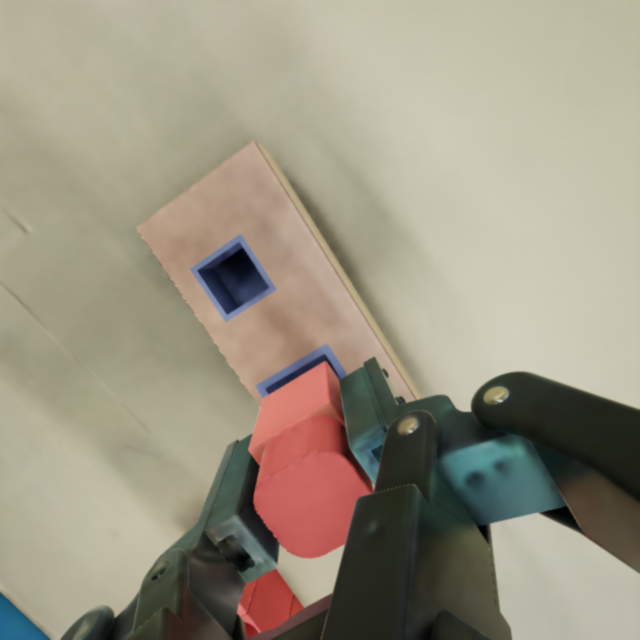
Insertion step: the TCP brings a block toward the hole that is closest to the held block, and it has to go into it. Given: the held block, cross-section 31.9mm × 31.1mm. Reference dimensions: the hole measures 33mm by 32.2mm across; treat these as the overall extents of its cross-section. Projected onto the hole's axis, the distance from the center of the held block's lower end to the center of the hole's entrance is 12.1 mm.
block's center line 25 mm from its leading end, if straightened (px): [306, 440]
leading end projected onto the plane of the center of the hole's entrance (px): [317, 398]
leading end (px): [314, 409]
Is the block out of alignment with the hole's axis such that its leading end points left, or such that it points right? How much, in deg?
7° left
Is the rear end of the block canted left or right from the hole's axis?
right
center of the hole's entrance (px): [314, 401]
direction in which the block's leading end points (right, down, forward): [-0.02, -0.22, 0.98]
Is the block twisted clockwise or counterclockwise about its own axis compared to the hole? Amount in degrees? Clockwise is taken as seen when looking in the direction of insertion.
1° clockwise
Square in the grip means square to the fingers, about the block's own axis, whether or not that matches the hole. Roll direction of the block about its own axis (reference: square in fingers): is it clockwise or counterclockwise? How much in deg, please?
1° clockwise
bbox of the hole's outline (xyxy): [264, 353, 364, 446]
